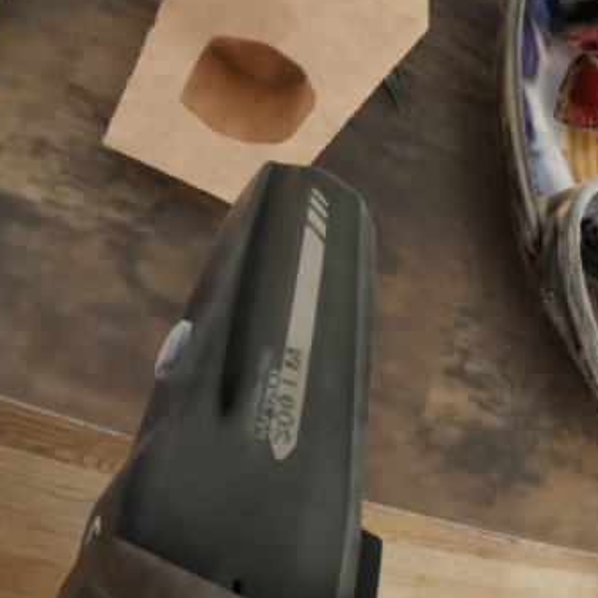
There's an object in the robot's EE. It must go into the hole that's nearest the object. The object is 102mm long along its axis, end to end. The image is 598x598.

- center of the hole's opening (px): (245, 93)
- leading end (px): (295, 215)
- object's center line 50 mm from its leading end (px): (248, 445)
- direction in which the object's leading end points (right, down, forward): [0.19, -0.80, 0.57]
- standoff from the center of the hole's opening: 38 mm
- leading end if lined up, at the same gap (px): (205, 208)
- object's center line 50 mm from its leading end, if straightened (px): (240, 459)
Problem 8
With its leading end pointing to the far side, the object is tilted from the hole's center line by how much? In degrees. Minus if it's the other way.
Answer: 6
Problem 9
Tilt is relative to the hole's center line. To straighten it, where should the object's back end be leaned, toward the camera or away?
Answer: It should be leaned away from the camera.
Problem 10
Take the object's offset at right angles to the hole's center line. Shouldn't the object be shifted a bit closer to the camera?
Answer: No
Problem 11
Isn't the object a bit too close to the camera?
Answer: Yes
